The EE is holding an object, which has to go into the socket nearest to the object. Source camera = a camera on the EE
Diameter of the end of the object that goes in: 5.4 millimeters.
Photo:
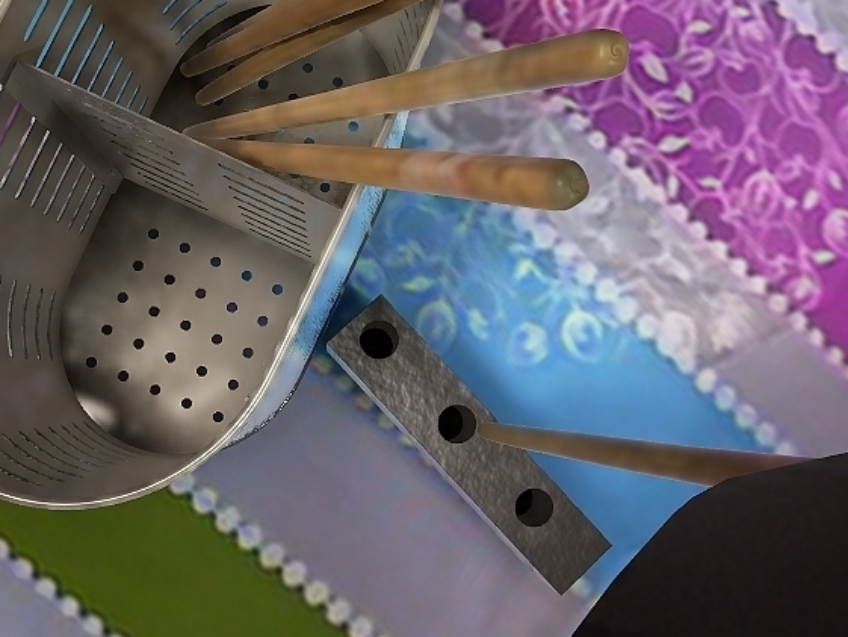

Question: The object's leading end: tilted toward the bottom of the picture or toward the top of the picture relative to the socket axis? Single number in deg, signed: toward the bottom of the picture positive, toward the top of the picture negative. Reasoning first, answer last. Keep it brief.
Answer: Leading end at [482, 430]
50 mm back along its center line: [545, 439]
If it were straight, that would be at [510, 434]
The difference has a component of 5.0 px toward the bottom of the picture
At about 4.42 px/mm, that's 5.0 / 4.42 = 1.1 mm
Its rear end leans asin(1.1 / 50) = 1° that way, so its leading end points toward the top of the picture
Final answer: -1

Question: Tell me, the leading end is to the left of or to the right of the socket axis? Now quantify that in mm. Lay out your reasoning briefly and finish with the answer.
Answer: Leading end at [482, 430], socket at [457, 424]
Gap along the axis ≈ 2.5 mm
Pushed straight in, it lands at [481, 430]
Its miss has a component of 24.6 px to the right
Scale that way ≈ 3.68 px/mm
Offset = 24.6 / 3.68 = 6.7 mm
Final answer: right, 6.7 mm

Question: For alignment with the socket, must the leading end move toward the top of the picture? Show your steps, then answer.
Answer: Leading end at [482, 430], socket at [457, 424]
Gap along the axis ≈ 2.5 mm
Pushed straight in, it lands at [481, 430]
Its miss has a component of 5.9 px toward the bottom of the picture
Scale that way ≈ 3.72 px/mm
Offset = 5.9 / 3.72 = 1.6 mm
Final answer: yes

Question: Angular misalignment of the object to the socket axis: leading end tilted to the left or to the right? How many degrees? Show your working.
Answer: Leading end at [482, 430]
50 mm back along its center line: [545, 439]
If it were straight, that would be at [510, 434]
The difference has a component of 34.8 px to the right
At about 4.34 px/mm, that's 34.8 / 4.34 = 8.0 mm
Its rear end leans asin(8.0 / 50) = 9° that way, so its leading end points to the left
Final answer: left, 9 deg
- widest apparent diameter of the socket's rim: 39 px
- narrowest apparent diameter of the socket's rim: 39 px
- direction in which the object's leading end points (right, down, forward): [-0.31, 0.04, 0.95]
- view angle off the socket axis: 6 deg
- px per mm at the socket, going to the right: 3.7
